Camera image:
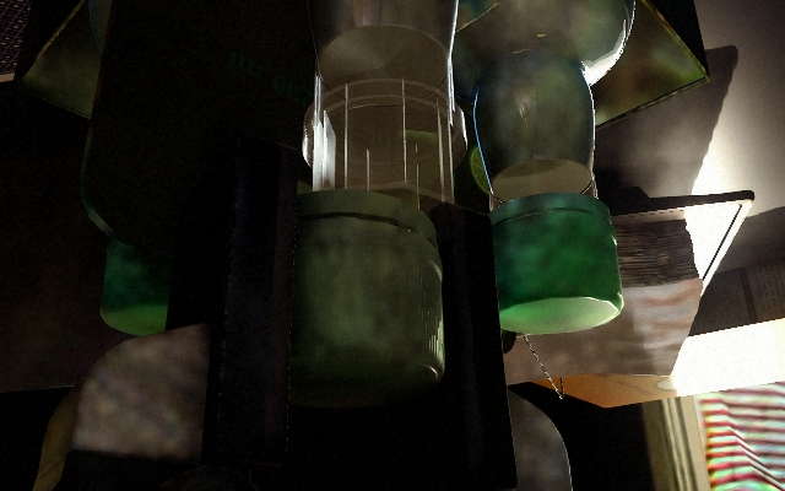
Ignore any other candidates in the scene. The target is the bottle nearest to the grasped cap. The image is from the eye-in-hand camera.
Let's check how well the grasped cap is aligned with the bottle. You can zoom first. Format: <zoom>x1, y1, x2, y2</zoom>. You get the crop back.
<zoom>150, 60, 550, 460</zoom>
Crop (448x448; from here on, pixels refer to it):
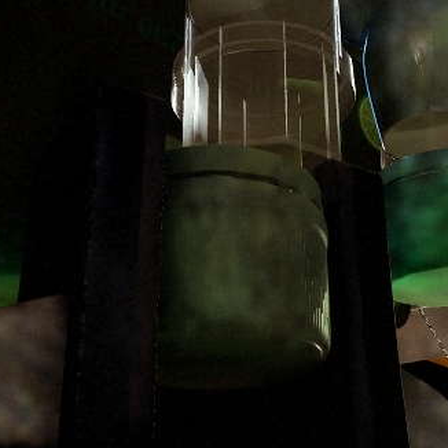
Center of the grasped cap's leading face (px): x=216, y=198
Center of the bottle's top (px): x=264, y=174
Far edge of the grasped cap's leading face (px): x=218, y=243
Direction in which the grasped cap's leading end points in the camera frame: [-0.03, -0.89, 0.46]
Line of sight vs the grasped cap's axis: 62 degrees
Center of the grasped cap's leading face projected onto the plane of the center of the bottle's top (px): x=216, y=162
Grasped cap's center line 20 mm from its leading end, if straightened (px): x=214, y=365
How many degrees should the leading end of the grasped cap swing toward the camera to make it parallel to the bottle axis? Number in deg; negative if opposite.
4
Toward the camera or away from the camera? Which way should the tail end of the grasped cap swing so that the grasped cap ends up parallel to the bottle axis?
Away
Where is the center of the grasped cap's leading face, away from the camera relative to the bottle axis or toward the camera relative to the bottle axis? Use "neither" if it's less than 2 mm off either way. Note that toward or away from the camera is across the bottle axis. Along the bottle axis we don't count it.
Toward
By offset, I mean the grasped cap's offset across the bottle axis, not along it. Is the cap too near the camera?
Yes
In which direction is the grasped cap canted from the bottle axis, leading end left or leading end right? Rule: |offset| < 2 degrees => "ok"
ok
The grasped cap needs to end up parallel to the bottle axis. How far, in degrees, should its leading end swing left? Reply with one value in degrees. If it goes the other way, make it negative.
-1
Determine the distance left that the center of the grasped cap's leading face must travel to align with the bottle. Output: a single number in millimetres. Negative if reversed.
-6
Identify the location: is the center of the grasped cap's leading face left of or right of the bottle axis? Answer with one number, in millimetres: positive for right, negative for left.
-6
